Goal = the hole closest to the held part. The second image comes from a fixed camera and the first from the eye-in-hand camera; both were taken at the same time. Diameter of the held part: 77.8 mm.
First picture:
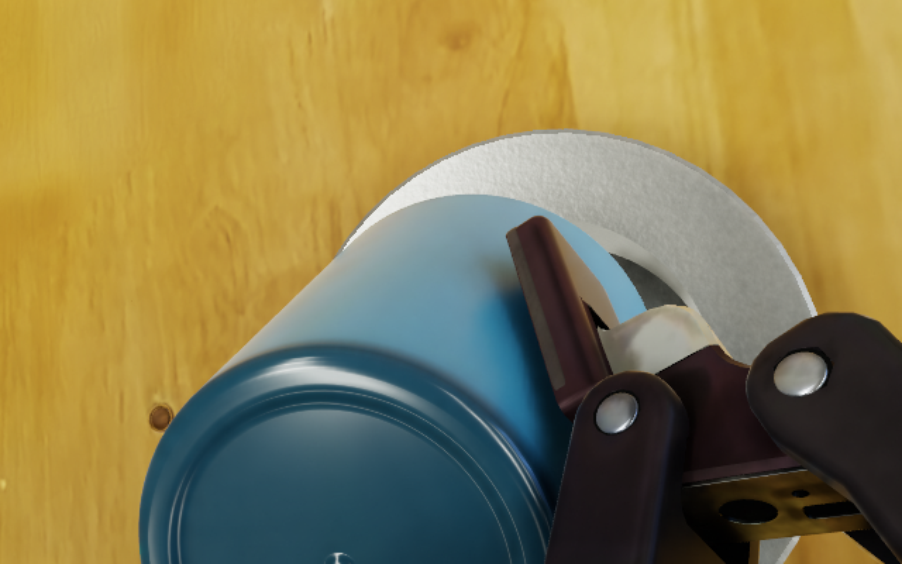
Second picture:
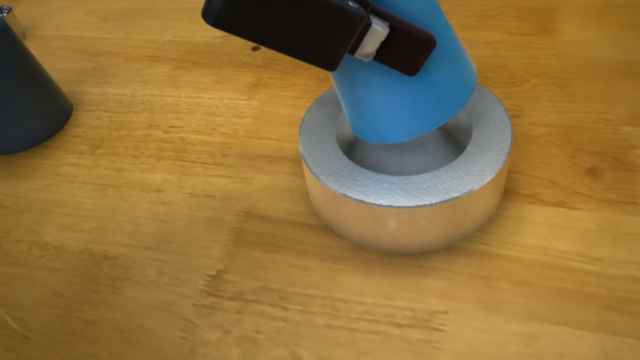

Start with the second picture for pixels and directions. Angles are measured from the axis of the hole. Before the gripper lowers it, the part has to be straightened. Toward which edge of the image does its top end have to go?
Right

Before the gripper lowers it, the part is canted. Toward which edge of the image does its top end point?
Left

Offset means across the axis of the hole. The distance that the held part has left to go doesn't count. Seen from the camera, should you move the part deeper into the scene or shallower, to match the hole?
Shallower

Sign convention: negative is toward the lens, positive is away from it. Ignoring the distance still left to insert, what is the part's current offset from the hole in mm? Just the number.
9.2

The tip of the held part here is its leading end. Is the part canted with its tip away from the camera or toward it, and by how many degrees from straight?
Tip toward the camera, 1.8°

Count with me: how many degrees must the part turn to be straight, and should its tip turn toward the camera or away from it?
1.8 degrees, away from the camera.

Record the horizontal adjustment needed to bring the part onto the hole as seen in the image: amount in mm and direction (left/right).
4.6 mm left

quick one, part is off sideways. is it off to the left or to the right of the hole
to the right
